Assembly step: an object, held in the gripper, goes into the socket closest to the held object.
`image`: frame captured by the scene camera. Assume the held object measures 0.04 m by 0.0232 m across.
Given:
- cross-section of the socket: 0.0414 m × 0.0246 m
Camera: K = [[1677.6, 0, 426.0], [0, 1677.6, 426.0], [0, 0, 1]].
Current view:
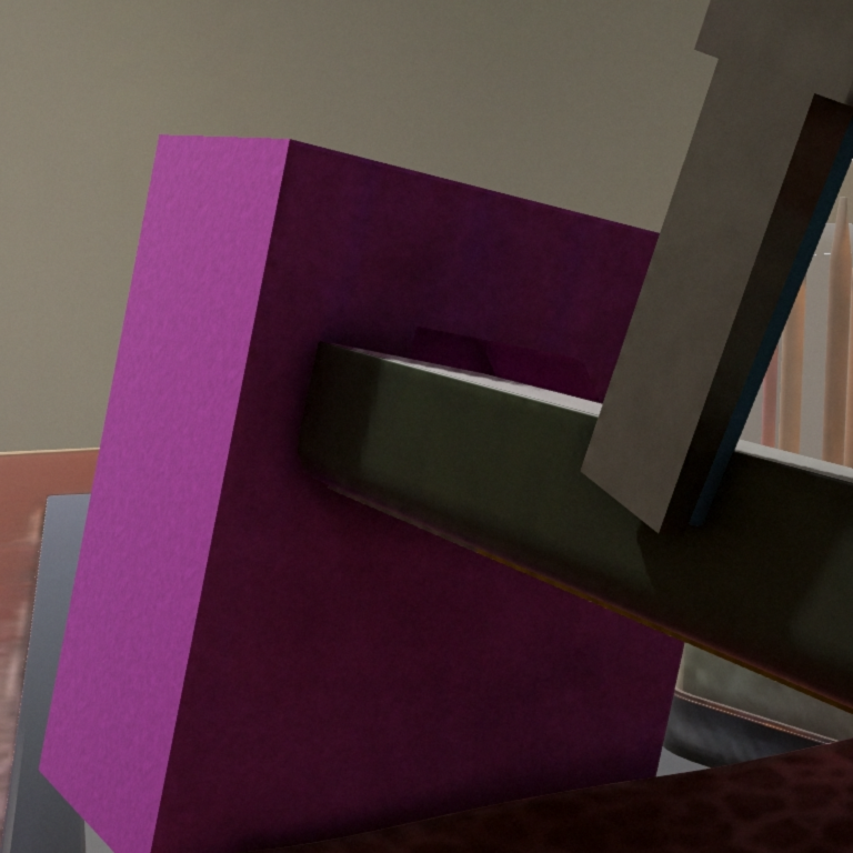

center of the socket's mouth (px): x=502, y=414
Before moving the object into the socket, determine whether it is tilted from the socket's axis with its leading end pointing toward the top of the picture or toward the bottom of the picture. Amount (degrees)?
0 degrees
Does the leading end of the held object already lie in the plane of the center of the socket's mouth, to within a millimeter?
yes
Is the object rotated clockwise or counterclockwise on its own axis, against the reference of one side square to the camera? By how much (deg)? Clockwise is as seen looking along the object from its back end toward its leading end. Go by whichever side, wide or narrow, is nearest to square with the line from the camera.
counterclockwise, 7 degrees
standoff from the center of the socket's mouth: 0.0 cm
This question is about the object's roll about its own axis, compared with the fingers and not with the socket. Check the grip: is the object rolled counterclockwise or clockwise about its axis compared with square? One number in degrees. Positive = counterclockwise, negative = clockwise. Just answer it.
0
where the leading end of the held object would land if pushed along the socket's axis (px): x=405, y=426
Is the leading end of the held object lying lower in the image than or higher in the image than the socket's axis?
lower
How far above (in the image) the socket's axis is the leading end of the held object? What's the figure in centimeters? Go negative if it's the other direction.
-0.7
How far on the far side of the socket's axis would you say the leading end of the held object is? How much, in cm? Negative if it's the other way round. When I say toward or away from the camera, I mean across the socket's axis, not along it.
-1.8
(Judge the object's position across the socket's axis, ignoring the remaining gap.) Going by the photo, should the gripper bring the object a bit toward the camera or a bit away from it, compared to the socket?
A bit away from the camera, 18 mm.
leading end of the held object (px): x=406, y=427
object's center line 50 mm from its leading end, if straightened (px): x=576, y=482
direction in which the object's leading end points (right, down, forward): [-0.50, -0.16, 0.85]
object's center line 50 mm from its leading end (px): x=575, y=483
